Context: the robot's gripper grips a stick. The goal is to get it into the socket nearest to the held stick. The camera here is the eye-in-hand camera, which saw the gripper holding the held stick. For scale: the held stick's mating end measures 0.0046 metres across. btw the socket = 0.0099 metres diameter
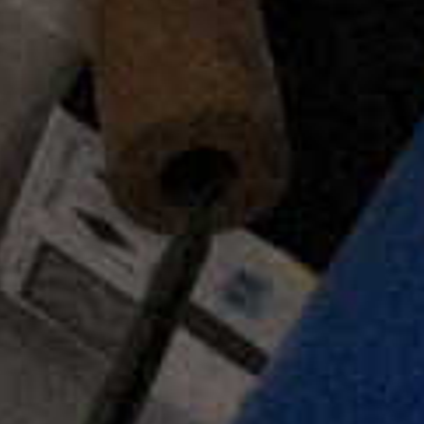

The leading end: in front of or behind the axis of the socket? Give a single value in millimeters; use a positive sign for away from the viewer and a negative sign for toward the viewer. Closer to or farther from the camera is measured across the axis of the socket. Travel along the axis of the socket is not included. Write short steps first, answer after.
Leading end at (216, 185), socket at (199, 176)
Gap along the axis ≈ 7.3 mm
Pushed straight in, it lands at (208, 141)
Its miss has a component of 33.1 px toward the viewer
Scale that way ≈ 5.99 px/mm
Offset = 33.1 / 5.99 = 5.5 mm
=> -5.5
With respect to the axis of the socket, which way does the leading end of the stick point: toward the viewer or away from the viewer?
Away
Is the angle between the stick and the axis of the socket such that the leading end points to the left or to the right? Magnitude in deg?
Right, 15°
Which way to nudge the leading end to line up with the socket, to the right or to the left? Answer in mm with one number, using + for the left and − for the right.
1.7
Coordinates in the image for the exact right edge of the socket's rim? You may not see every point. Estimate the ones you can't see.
(241, 169)
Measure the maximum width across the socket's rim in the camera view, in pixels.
84 px
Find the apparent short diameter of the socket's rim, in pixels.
58 px
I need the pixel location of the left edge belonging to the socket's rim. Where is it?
(157, 183)
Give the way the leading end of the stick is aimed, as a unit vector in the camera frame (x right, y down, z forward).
[0.32, -0.45, 0.84]
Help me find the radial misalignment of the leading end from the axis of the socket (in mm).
5.8 mm
